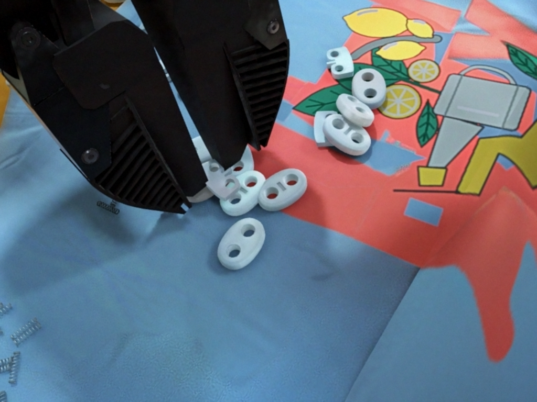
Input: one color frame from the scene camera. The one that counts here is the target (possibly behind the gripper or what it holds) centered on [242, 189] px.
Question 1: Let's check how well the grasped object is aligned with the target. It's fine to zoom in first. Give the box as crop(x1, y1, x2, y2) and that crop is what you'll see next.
crop(150, 120, 310, 280)
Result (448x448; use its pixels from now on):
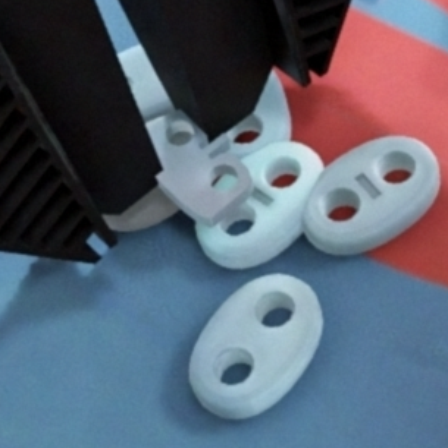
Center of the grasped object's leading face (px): (197, 169)
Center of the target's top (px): (259, 195)
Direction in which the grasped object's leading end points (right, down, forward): [0.03, 0.43, 0.90]
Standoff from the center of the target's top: 2.7 mm
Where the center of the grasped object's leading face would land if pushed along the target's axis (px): (201, 179)
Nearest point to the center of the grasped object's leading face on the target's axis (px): (256, 185)
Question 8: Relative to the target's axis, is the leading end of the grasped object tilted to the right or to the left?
Left
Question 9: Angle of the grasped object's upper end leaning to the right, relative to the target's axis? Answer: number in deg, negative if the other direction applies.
4
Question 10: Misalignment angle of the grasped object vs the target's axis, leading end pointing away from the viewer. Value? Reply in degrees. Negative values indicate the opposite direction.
7
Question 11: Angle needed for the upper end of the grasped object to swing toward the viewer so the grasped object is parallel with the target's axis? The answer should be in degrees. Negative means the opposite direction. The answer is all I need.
-7
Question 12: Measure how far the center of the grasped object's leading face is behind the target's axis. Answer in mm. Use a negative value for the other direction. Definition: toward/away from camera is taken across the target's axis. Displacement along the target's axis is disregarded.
6.4
